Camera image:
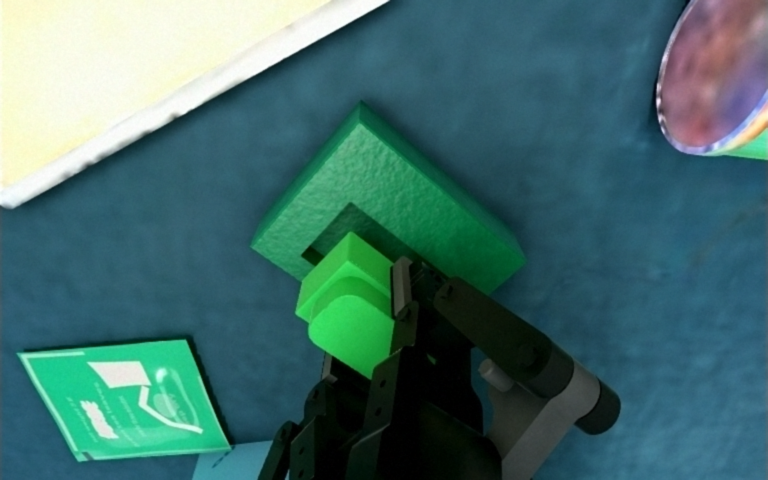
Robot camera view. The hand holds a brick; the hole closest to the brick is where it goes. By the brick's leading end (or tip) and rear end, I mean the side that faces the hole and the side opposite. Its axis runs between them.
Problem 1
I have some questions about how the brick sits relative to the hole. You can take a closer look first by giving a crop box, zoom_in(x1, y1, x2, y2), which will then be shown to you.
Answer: zoom_in(290, 160, 550, 420)
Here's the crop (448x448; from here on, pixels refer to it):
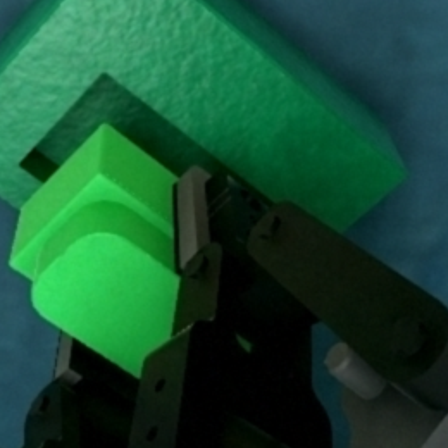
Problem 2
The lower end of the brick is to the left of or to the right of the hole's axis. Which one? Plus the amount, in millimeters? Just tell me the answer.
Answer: Right, 0.2 mm
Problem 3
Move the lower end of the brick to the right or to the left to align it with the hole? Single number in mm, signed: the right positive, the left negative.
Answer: -0.2
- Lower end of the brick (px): (161, 238)
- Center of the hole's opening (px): (159, 192)
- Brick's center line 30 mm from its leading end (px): (162, 318)
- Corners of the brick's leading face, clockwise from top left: (104, 121), (296, 267), (210, 339), (20, 208)
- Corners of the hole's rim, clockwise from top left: (103, 70), (295, 219), (207, 298), (17, 165)
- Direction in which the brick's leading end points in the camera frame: [-0.01, -0.49, 0.87]
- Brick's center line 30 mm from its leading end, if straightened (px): (163, 317)
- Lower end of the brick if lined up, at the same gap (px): (160, 229)
